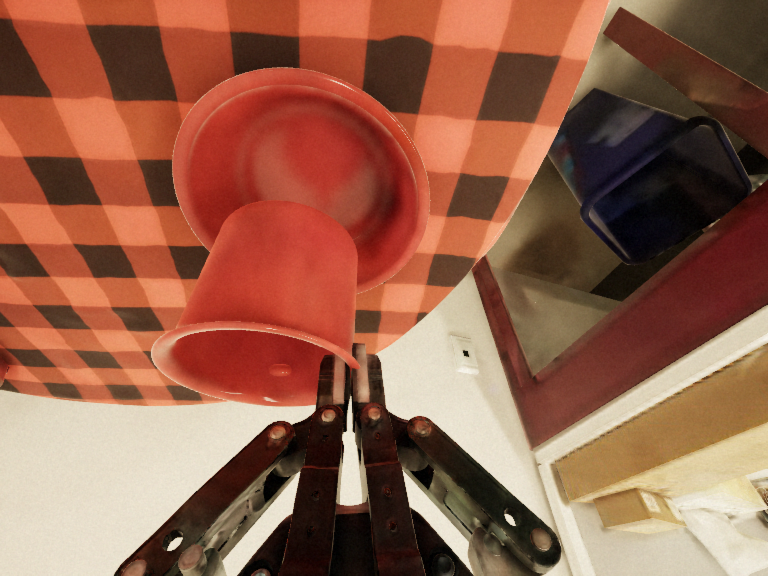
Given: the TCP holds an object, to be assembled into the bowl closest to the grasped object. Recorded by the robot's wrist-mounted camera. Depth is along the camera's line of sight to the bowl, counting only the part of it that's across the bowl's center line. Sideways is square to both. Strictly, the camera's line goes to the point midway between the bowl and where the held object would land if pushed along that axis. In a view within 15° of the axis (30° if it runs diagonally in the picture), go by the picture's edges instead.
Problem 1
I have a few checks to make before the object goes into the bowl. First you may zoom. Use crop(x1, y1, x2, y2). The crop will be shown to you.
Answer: crop(60, 60, 500, 500)
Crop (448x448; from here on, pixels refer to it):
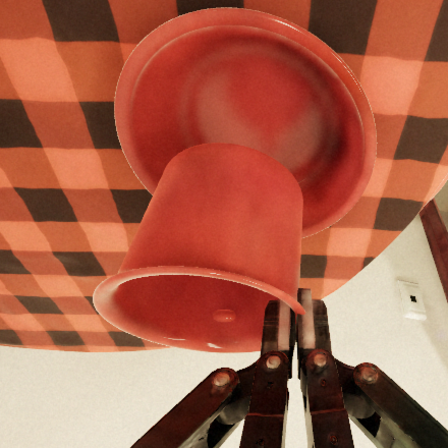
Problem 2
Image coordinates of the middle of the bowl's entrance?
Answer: (251,156)
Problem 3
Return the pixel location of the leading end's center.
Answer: (236,193)
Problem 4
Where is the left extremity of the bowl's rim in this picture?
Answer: (122,114)
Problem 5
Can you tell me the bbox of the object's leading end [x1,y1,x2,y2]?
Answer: [166, 141, 301, 232]
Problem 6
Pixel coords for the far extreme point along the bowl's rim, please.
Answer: (228,235)
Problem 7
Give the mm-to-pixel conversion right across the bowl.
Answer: 1.6
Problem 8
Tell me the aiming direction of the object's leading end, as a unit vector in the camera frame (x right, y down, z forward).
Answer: [0.00, -0.80, 0.60]
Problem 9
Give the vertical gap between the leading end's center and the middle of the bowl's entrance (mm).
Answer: 30.6 mm
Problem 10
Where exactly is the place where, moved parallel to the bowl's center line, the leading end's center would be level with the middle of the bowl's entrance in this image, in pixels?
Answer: (244,166)
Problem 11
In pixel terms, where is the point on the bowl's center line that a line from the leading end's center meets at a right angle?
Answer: (243,184)
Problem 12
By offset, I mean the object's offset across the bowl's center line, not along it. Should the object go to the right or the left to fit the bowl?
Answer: It should go to the right.
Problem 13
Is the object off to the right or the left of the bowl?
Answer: It's off to the left.
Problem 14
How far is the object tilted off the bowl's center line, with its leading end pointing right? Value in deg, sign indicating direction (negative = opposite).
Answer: -2.5
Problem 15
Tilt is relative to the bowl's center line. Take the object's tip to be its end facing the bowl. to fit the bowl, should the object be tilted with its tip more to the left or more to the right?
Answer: right
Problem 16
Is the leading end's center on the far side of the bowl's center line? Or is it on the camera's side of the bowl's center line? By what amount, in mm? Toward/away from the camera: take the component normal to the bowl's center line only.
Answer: Far side, 8.7 mm
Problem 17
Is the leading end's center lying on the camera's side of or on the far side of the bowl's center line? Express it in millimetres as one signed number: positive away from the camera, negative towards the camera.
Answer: 8.7
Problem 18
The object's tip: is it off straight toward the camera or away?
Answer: Toward, by 9.4°.
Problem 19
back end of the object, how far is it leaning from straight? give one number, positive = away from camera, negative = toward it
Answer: +9.4°
